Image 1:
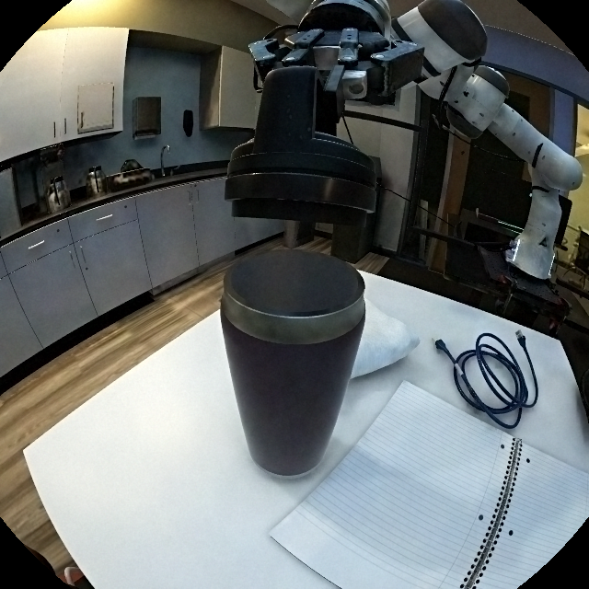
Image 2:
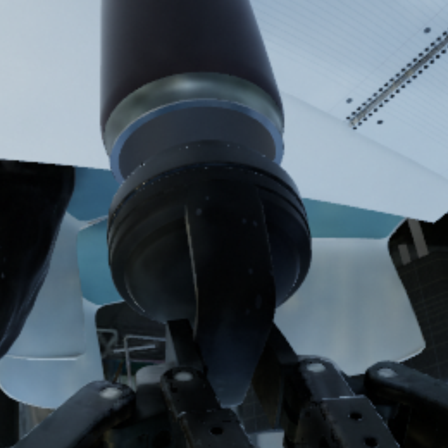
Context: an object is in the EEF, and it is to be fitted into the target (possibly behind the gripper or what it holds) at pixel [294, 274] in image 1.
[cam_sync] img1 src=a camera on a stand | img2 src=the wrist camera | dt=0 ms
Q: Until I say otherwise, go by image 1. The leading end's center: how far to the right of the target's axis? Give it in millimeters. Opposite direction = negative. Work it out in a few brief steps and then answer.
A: Leading end at [298, 220], target at [294, 274]
Gap along the axis ≈ 29.6 mm
Pushed straight in, it lands at [296, 270]
Its miss has a component of 1.3 px to the right
Scale that way ≈ 1.79 px/mm
Offset = 1.3 / 1.79 = 0.7 mm
Answer: +0.7
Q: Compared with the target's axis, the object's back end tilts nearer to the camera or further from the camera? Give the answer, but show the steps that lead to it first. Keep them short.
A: If it were straight, the object would be seen about 75° from end-on
It's seen about 89° from end-on
Its back end leans 89 - 75 = 14° further from the camera, so its leading end points nearer to the camera
Answer: further
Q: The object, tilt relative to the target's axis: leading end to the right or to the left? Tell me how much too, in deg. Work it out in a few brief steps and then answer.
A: Leading end at [298, 220]
50 mm back along its center line: [305, 129]
If it were straight, that would be at [302, 123]
The difference has a component of 3.5 px to the right
At about 2.0 px/mm, that's 3.5 / 2.0 = 1.8 mm
Its back end leans asin(1.8 / 50) = 2° that way, so its leading end points to the left
Answer: left, 2°
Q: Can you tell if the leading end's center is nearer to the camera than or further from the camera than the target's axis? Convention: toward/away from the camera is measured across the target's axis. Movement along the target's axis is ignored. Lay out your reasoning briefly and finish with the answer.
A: Image 1: leading end at [298, 220], target at [294, 274]
Image 2: leading end at [204, 210], target at [197, 161]
Let g be the gap along the axis, d the offset away from image 1's camera, and s the offset to the right in image 1
s ≈ 0.7 mm
In image 1 it looks 28.8 mm out along the axis: 0.89 g + 0.46 d = 28.8
In image 2 it looks 20.0 mm out along the axis: 0.79 g - 0.61 d - 0.06 s = 20.0
Solving: g = 29.6 mm, d = 5.4 mm
Answer: further
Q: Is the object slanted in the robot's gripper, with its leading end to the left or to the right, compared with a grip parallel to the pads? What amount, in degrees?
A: right, 3°
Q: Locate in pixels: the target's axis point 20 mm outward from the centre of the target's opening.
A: [296, 240]
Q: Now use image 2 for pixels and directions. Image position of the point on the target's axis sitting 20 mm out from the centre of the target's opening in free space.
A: [202, 198]
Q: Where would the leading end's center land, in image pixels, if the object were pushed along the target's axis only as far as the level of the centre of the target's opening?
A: [197, 153]
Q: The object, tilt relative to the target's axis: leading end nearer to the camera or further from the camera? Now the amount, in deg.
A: further, 14°
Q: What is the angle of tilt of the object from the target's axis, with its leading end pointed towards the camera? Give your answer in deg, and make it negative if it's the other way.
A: -14
